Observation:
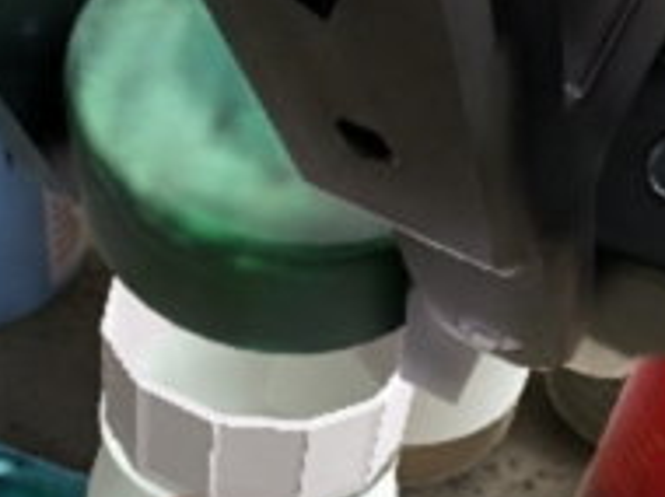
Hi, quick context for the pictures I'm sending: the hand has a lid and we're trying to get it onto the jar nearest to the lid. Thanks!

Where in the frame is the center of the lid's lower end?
[287, 188]
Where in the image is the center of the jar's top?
[269, 317]
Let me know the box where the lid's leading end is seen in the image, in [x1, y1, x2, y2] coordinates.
[81, 45, 472, 356]
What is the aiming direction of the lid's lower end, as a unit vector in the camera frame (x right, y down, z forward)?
[-0.25, 0.45, 0.86]
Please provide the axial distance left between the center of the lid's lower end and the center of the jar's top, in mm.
15
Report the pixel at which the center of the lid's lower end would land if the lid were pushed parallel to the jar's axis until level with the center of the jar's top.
[275, 298]
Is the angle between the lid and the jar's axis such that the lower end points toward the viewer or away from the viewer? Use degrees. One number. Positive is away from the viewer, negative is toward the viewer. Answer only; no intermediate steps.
20
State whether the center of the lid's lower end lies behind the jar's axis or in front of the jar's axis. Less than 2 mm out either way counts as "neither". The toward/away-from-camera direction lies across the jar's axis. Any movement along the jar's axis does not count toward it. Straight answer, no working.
behind
